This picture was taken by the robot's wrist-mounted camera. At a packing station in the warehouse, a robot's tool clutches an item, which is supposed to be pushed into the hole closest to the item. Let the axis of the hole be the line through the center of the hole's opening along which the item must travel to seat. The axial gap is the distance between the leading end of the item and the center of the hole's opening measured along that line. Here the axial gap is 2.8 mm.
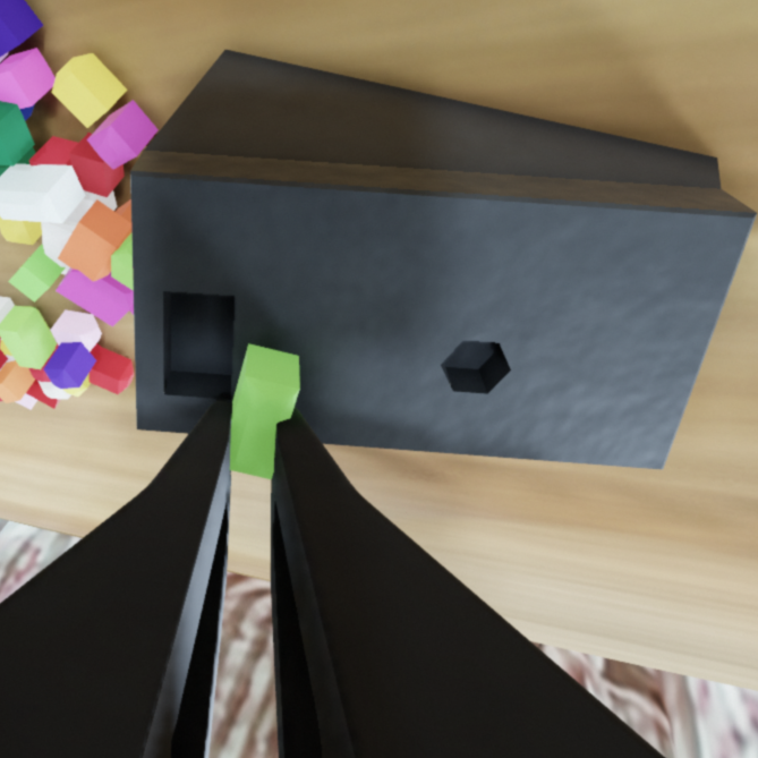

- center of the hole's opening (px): (198, 347)
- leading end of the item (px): (261, 393)
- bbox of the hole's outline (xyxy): [163, 291, 235, 399]
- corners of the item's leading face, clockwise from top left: (248, 343), (299, 355), (272, 441), (224, 430)
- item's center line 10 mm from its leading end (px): (258, 430)
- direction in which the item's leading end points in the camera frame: [0.04, -0.36, 0.93]
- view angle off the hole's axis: 33.1 deg
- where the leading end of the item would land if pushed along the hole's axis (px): (261, 383)
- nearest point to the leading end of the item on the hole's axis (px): (195, 357)
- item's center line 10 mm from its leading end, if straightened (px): (257, 435)

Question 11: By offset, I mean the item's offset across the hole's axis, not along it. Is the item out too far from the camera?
Yes

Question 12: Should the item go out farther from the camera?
No

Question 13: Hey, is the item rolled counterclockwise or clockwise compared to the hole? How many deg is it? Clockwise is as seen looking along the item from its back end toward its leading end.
clockwise, 10.9 deg

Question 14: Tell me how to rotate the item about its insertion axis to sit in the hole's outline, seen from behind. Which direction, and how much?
Counterclockwise, 10.9 degrees

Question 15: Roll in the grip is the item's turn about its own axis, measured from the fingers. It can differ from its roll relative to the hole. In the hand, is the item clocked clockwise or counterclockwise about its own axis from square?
clockwise

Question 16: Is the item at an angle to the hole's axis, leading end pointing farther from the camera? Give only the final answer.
yes

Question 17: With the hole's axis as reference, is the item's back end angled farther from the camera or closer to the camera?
closer
